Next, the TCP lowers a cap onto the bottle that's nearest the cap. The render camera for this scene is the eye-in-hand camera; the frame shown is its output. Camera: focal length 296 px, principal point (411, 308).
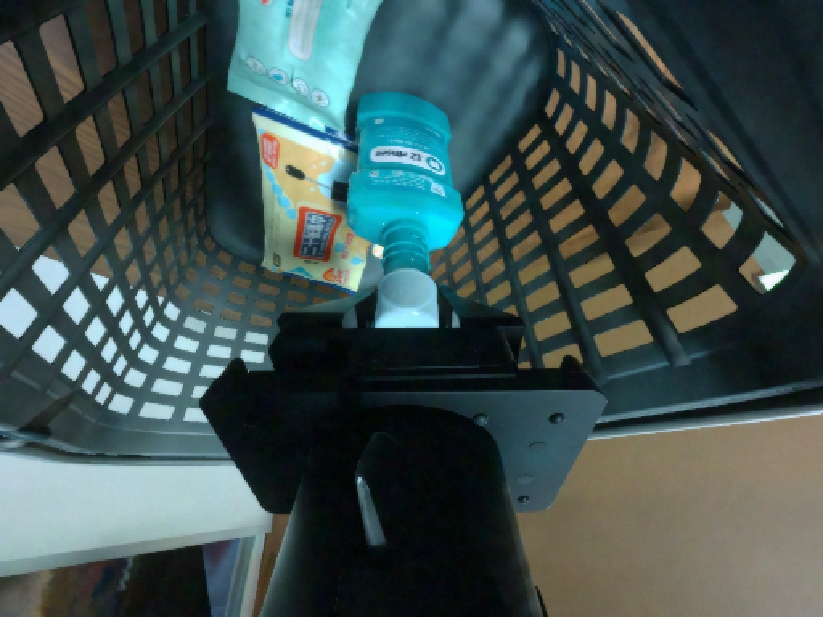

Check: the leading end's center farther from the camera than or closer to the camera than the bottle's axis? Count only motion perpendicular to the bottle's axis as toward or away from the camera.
Farther
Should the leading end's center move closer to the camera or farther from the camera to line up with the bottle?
Closer
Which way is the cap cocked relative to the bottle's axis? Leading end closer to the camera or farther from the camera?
Farther
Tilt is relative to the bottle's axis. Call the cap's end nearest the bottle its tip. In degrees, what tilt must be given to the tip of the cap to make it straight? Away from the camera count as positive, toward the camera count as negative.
-12°
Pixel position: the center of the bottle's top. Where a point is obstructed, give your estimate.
(406, 274)
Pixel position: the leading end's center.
(406, 287)
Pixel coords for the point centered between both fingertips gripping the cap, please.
(406, 295)
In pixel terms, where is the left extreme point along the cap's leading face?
(380, 287)
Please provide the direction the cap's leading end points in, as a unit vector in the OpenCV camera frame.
[-0.01, -0.75, 0.66]
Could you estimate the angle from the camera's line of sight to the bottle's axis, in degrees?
54°
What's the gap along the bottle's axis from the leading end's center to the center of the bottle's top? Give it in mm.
7.6 mm
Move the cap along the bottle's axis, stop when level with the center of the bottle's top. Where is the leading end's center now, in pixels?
(406, 277)
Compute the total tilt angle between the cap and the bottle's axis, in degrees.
12°
